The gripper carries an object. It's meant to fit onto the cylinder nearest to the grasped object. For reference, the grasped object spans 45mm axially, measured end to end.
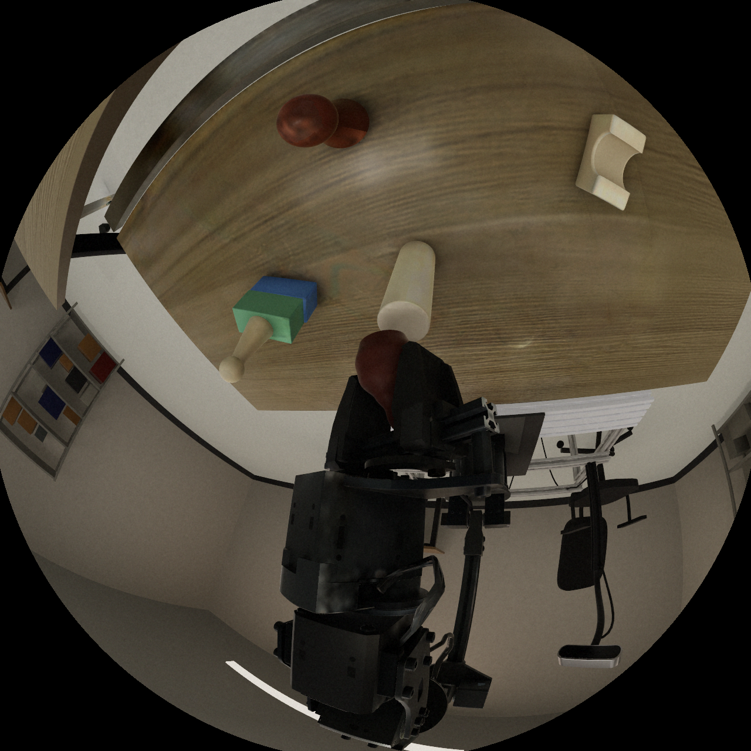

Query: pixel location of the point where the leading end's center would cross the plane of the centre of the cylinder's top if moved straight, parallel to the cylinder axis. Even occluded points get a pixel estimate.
(387, 326)
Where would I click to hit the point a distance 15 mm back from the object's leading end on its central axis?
(388, 368)
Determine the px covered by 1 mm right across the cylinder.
1.8
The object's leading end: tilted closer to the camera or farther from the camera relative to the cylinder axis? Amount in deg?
15 degrees closer
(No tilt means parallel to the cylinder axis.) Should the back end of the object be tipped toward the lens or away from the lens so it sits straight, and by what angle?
Toward the lens, 15°
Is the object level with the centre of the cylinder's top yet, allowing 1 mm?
No
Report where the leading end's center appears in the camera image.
(383, 342)
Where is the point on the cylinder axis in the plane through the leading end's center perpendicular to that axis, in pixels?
(399, 341)
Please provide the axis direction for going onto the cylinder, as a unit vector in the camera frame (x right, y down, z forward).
[0.21, -0.75, 0.62]
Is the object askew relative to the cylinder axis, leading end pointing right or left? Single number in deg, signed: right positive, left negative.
-23
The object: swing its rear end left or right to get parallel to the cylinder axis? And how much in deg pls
23 degrees left
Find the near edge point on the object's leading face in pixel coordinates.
(388, 329)
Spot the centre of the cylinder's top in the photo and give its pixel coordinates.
(403, 324)
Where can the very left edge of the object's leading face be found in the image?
(358, 345)
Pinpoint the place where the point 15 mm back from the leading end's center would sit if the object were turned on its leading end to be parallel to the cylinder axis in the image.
(377, 363)
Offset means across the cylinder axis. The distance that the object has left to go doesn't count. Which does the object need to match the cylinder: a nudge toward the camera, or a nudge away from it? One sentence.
It needs a nudge toward the camera.
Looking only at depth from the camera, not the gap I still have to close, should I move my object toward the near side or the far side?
Toward the near side.
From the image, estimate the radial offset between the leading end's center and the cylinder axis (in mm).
9.0
